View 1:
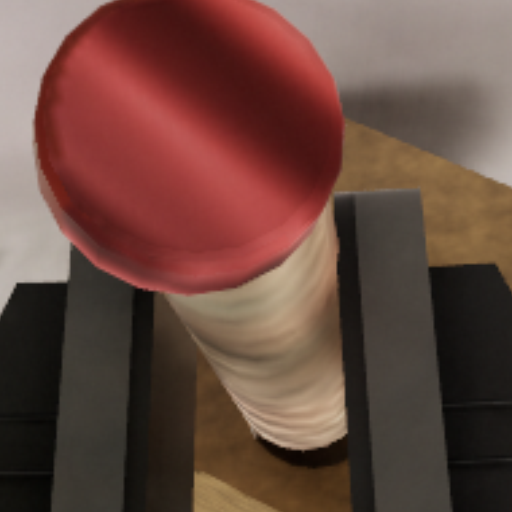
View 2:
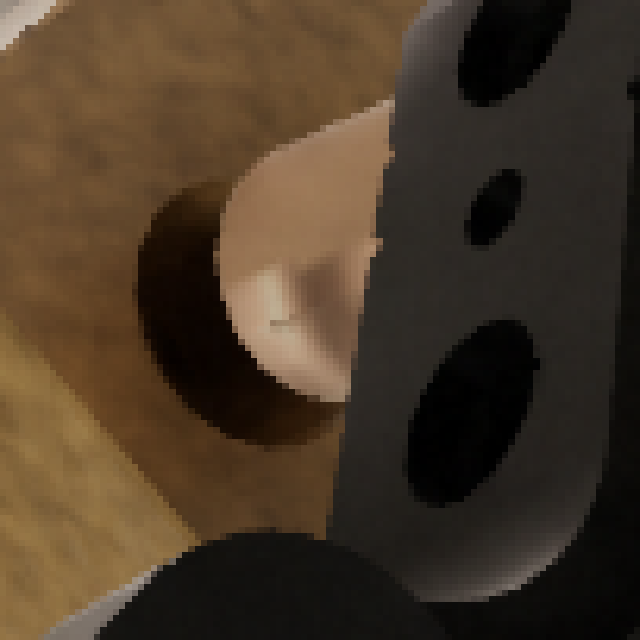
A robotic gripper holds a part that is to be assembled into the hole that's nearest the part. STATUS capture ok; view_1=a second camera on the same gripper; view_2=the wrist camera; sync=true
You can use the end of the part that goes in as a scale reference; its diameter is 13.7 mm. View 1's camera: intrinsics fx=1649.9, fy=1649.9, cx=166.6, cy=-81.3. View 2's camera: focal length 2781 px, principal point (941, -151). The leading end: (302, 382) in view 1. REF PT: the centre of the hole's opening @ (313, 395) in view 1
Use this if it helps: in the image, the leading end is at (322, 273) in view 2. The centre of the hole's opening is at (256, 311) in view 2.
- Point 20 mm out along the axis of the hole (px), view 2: (503, 171)
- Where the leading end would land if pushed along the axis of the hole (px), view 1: (307, 402)
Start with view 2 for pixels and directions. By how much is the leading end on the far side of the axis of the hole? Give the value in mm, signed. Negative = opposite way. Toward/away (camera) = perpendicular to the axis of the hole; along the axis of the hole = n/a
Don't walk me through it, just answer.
-0.9
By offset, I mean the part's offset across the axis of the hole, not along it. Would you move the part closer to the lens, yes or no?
No
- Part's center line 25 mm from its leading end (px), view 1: (280, 329)
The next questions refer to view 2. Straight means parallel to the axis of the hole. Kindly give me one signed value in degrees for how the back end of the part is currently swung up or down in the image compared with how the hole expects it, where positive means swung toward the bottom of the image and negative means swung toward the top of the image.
+5°
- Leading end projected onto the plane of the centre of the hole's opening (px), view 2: (245, 317)
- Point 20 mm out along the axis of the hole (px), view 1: (297, 328)
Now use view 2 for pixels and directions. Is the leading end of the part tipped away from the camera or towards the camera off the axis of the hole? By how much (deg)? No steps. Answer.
6 degrees away
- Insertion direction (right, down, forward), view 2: [-0.74, 0.43, 0.51]
